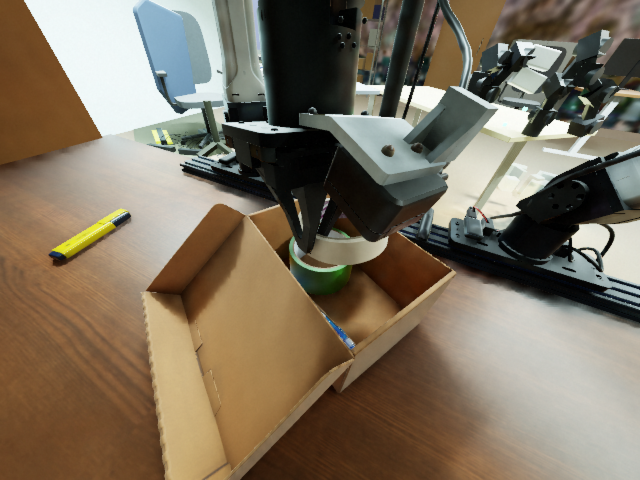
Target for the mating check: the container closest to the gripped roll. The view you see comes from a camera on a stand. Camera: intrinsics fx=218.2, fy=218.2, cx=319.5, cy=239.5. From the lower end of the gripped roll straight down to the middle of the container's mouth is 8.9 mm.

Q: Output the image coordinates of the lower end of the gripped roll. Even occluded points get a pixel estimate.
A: (342, 236)
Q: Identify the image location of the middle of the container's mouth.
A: (340, 241)
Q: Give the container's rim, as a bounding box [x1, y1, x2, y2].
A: [248, 189, 451, 351]
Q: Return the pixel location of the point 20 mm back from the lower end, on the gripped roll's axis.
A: (342, 219)
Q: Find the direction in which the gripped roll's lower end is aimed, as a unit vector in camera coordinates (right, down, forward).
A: [0.06, 0.82, 0.58]
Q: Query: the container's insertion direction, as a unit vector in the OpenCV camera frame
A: [-0.06, 0.73, 0.68]
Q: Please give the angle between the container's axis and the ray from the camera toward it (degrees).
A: 47.6°
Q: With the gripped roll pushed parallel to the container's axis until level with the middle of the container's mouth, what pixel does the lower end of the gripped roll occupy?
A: (341, 242)
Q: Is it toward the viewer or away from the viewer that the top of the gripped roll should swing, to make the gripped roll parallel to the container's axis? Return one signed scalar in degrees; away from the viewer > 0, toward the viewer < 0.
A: -6.1
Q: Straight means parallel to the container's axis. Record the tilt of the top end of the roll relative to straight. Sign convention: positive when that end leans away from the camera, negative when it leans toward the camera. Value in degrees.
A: 6.1°
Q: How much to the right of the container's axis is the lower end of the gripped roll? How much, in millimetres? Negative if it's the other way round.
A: 1.8
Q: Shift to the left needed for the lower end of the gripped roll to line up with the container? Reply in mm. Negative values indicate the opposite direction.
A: 1.8
